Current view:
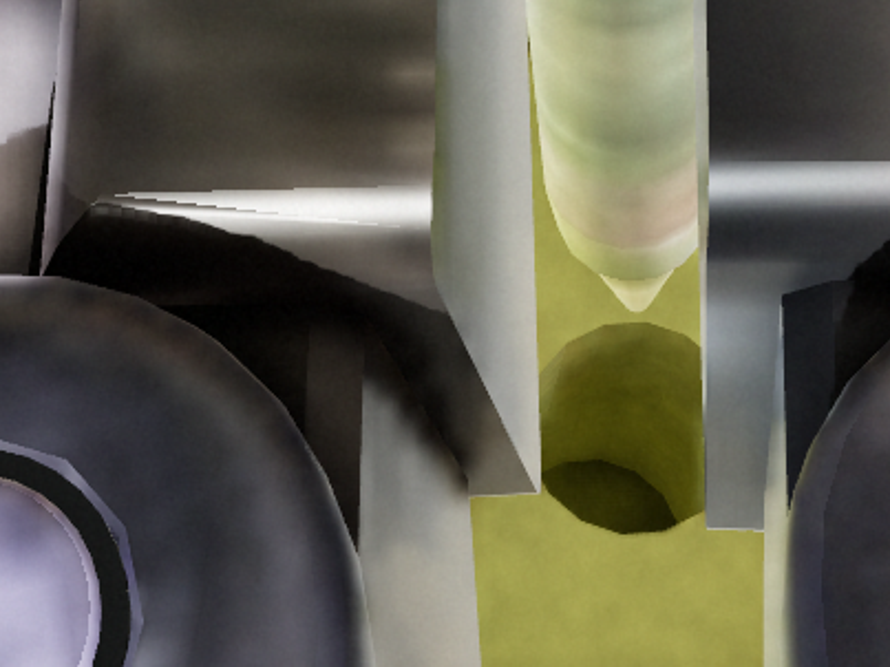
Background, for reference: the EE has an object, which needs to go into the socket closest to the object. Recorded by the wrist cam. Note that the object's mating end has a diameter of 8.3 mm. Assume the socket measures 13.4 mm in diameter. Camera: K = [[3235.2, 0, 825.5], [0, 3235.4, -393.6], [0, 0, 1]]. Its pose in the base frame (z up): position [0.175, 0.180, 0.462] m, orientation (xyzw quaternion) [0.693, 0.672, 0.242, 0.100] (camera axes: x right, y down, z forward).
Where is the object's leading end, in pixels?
(637, 299)
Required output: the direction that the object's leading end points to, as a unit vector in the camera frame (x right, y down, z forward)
[-0.04, 0.50, 0.86]
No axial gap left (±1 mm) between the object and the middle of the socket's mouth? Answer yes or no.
no
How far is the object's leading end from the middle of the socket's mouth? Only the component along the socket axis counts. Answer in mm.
36.5 mm
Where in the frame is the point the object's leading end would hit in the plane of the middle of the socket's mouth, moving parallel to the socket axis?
(574, 493)
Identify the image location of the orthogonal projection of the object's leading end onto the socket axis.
(705, 223)
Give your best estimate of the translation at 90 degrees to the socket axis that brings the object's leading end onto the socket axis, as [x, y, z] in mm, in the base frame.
[-1.8, 4.2, -3.3]
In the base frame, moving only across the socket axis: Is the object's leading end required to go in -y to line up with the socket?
no
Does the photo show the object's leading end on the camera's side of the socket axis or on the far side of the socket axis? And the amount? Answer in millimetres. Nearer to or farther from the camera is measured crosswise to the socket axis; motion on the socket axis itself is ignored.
camera's side, 5.2 mm
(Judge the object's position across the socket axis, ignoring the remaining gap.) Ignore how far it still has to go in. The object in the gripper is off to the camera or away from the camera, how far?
To the camera, 5.2 mm.
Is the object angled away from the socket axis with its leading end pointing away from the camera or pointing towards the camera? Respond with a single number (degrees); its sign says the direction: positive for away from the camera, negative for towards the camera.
3
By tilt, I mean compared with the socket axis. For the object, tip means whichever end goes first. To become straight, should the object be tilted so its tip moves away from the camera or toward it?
It should be tilted so its tip moves toward the camera.
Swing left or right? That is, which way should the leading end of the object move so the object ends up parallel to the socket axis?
left
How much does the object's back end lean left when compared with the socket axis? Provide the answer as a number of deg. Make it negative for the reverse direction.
6
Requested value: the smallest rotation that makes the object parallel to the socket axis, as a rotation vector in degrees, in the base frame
[-4, 0, -6]
